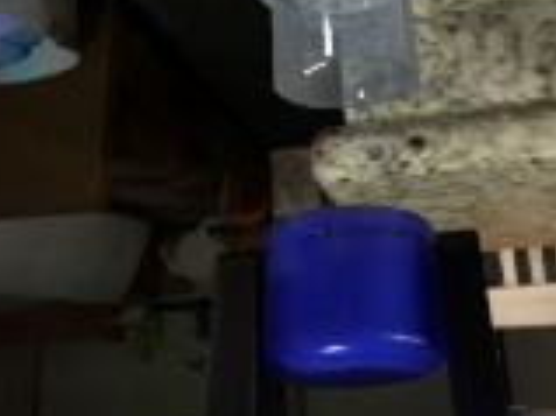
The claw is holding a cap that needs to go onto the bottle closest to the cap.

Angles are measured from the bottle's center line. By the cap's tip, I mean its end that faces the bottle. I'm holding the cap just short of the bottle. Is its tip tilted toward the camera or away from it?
Away from the camera.
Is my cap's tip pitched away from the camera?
Yes.
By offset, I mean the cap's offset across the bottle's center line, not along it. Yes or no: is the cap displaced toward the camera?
No
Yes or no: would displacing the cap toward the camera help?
Yes
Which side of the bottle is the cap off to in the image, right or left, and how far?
Left, 2 mm
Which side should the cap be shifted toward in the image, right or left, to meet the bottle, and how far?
Right, 2 mm
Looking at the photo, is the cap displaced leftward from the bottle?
Yes
